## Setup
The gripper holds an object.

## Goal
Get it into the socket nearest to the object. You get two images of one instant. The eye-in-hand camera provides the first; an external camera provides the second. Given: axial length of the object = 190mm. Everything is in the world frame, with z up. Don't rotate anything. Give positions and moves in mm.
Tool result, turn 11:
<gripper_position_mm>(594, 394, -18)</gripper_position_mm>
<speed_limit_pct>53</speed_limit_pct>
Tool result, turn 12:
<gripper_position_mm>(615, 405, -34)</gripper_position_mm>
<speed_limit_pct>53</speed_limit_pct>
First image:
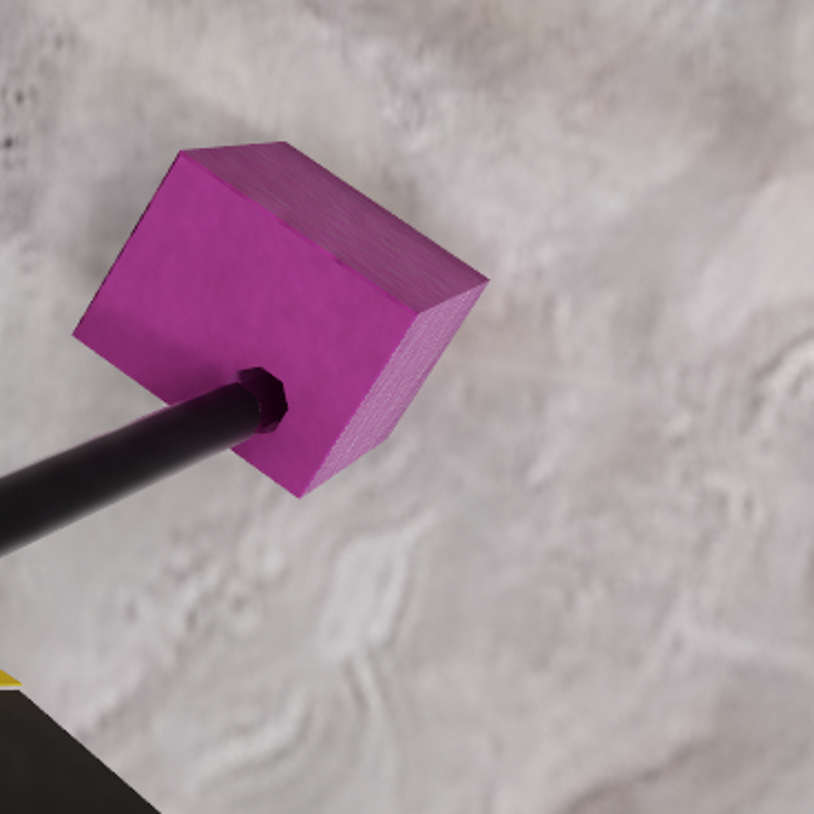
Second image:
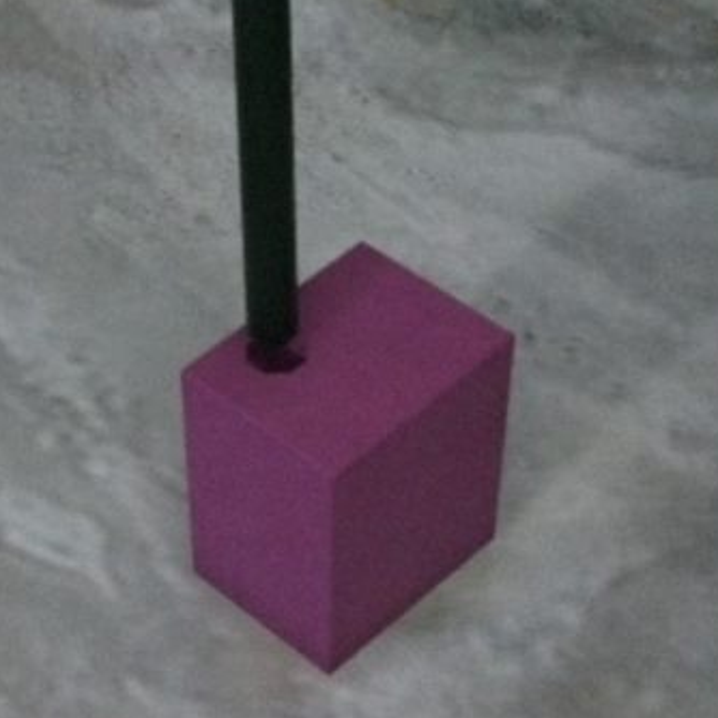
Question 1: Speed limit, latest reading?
53%
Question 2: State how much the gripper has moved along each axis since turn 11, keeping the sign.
(21, 11, -16)
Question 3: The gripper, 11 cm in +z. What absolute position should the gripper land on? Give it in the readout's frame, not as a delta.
(615, 405, 76)
